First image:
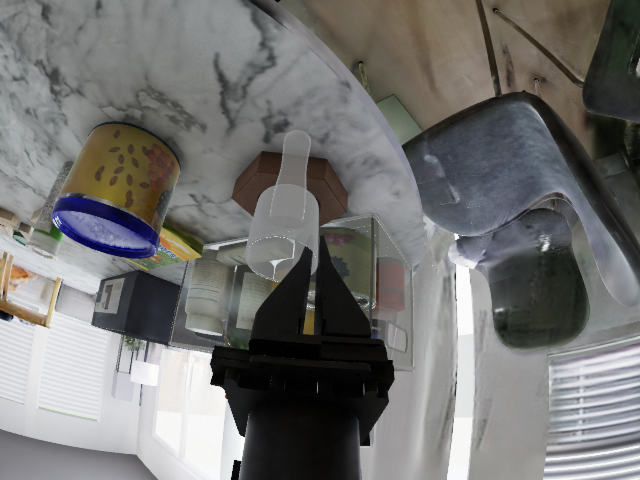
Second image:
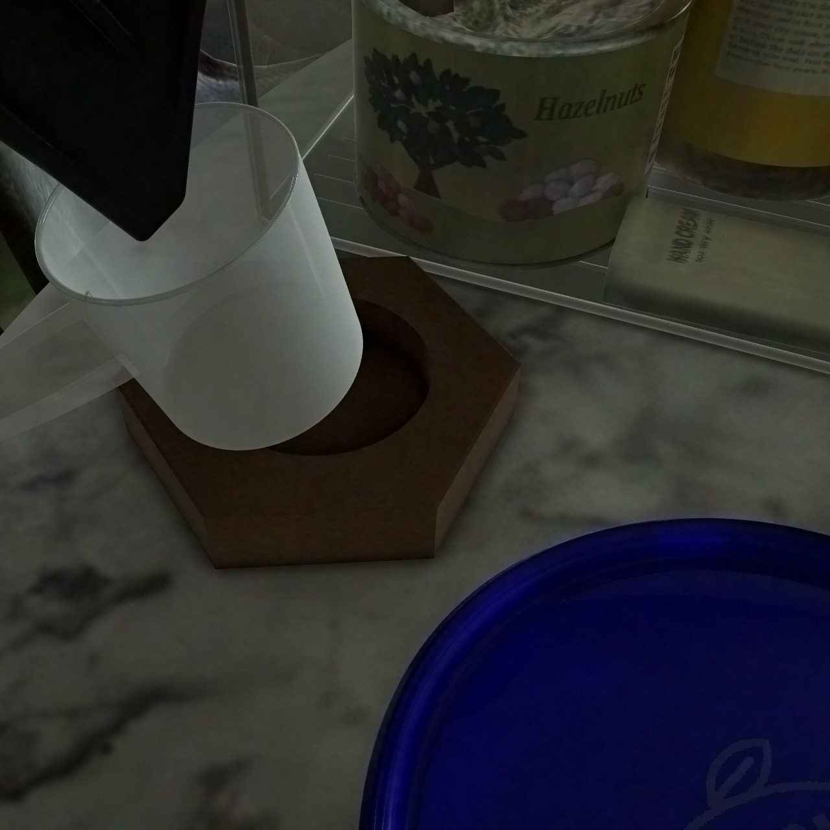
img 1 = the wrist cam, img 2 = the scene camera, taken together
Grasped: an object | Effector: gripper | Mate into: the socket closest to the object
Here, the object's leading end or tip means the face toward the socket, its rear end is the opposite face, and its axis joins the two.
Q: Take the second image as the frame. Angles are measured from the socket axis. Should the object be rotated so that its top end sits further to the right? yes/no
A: yes
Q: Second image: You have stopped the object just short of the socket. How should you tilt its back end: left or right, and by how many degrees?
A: Right, 14°
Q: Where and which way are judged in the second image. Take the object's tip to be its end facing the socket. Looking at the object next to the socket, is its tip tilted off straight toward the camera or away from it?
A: Its tip is tilted off away from the camera.
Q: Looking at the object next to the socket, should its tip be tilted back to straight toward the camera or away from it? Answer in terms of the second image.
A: Its tip should be tilted back toward the camera.
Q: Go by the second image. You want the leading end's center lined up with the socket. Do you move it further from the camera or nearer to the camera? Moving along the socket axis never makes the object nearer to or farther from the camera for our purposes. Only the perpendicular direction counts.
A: further
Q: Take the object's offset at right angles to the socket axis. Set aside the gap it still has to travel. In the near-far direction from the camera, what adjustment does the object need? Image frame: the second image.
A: Move it farther from the camera.
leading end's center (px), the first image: x=288, y=206
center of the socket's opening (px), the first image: x=288, y=205
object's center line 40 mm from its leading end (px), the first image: x=281, y=251
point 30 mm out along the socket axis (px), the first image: x=283, y=241
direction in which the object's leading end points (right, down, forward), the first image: [0.03, -0.76, 0.64]
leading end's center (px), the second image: x=263, y=364
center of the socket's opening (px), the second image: x=319, y=368
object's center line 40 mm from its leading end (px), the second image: x=186, y=229
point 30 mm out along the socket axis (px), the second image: x=311, y=261
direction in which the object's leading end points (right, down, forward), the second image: [0.21, 0.54, 0.81]
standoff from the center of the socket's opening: 8 mm
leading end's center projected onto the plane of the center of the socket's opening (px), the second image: x=266, y=392
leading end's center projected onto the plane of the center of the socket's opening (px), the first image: x=289, y=196
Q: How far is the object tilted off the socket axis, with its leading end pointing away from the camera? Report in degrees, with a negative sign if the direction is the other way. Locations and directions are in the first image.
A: 16
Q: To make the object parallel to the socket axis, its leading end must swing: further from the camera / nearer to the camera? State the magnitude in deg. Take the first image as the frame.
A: nearer, 16°
